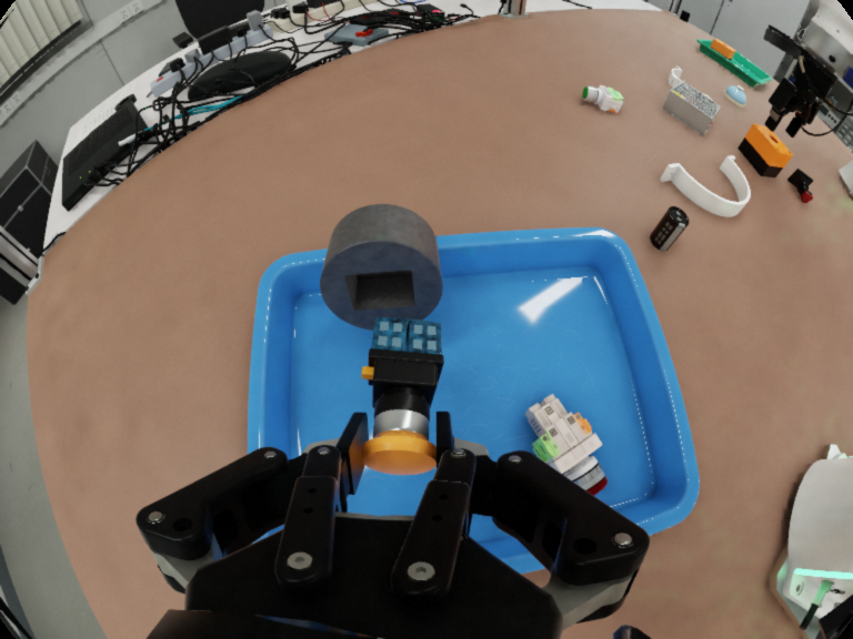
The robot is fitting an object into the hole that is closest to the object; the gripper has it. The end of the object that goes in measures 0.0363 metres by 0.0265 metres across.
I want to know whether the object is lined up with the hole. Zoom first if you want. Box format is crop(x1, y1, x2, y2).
crop(280, 210, 570, 500)
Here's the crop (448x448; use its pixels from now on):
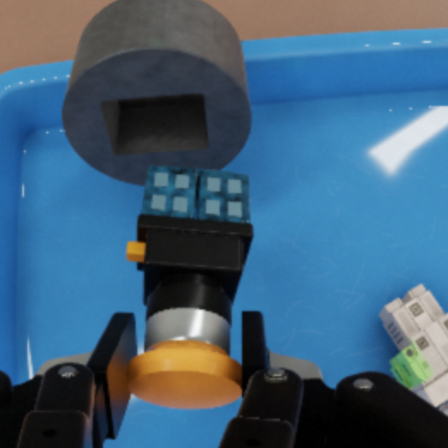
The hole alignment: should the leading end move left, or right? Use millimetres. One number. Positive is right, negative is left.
-15
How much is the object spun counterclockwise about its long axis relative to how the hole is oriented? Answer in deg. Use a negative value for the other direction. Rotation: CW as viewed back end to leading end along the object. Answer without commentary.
-10.0
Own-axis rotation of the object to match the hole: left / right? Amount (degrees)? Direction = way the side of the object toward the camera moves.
10.0 deg left
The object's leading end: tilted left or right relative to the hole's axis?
right
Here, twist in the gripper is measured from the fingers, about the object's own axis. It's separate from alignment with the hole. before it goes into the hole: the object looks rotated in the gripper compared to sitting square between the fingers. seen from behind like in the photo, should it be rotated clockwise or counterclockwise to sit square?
counterclockwise
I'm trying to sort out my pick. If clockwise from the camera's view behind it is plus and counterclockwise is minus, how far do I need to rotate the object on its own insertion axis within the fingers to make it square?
-8.8°
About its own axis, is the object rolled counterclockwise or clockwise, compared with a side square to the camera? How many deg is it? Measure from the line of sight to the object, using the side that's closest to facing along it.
2.9 deg clockwise
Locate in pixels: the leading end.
[196, 182]
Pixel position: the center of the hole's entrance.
[156, 125]
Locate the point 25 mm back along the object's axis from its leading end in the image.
[192, 239]
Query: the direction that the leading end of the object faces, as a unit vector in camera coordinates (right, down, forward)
[0.01, -0.74, 0.67]
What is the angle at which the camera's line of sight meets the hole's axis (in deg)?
43.0
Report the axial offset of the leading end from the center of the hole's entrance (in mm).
30
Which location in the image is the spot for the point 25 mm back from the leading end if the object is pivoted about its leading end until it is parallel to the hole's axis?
[197, 239]
